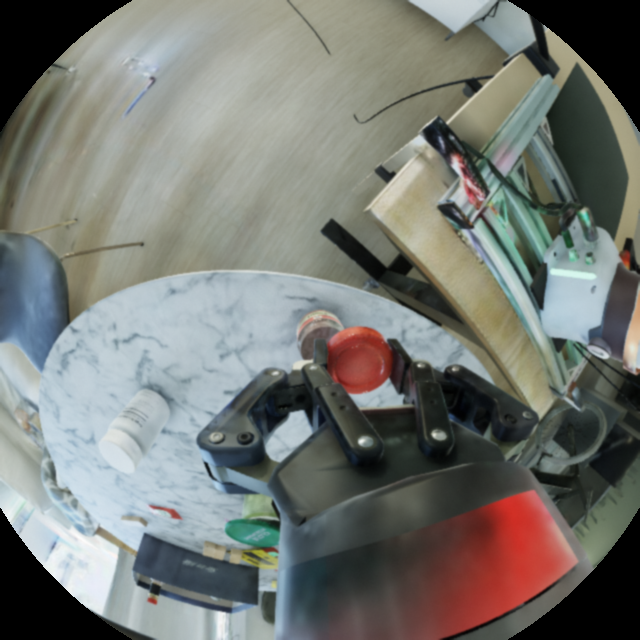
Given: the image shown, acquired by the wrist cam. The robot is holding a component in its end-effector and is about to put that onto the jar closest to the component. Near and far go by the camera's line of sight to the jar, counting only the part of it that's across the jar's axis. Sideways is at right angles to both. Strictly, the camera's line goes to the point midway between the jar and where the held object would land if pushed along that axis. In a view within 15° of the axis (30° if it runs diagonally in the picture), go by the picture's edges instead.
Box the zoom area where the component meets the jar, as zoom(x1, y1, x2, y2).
zoom(280, 240, 450, 410)
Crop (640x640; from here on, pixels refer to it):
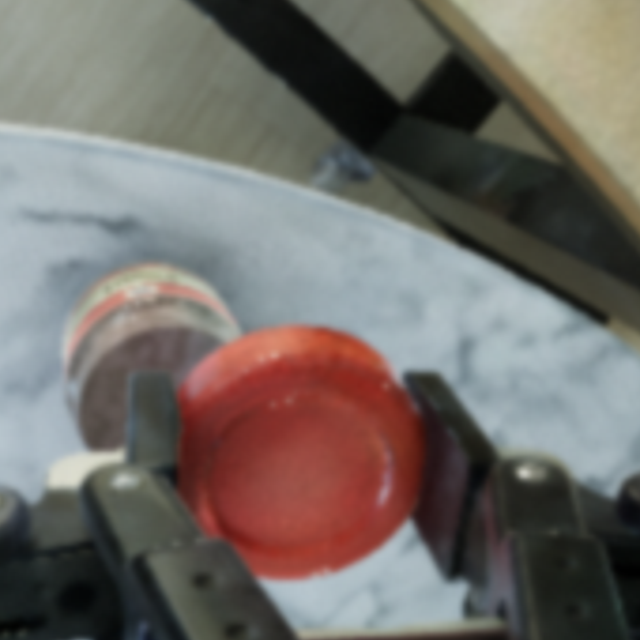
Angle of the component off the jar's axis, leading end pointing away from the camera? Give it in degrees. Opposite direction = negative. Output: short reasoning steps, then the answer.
If it were straight, the component would be seen about 29° from end-on
It's seen about 32° from end-on
Its back end leans 32 - 29 = 3° further from the camera, so its leading end points nearer to the camera
Answer: -3
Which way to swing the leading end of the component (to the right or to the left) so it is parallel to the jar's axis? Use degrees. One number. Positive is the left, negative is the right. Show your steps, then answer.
Leading end at (290, 439)
10 mm back along its center line: (297, 470)
If it were straight, that would be at (304, 464)
The difference has a component of 8.7 px to the left
At about 6.06 px/mm, that's 8.7 / 6.06 = 1.4 mm
Its back end leans asin(1.4 / 10) = 8° that way, so its leading end points to the right
Answer: 8
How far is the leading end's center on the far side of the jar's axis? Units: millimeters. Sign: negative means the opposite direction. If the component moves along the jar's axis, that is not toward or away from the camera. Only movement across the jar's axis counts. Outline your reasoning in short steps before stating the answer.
Leading end at (290, 439), jar at (168, 412)
Gap along the axis ≈ 44.7 mm
Pushed straight on, it lands at (240, 353)
Its miss has a component of 25.4 px nearer to the camera
Scale that way ≈ 4.21 px/mm
Offset = 25.4 / 4.21 = 6.0 mm
Answer: -6.0
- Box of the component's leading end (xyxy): [164, 324, 412, 540]
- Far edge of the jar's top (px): (202, 485)
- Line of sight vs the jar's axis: 24°
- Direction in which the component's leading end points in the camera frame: [0.00, -0.38, 0.92]
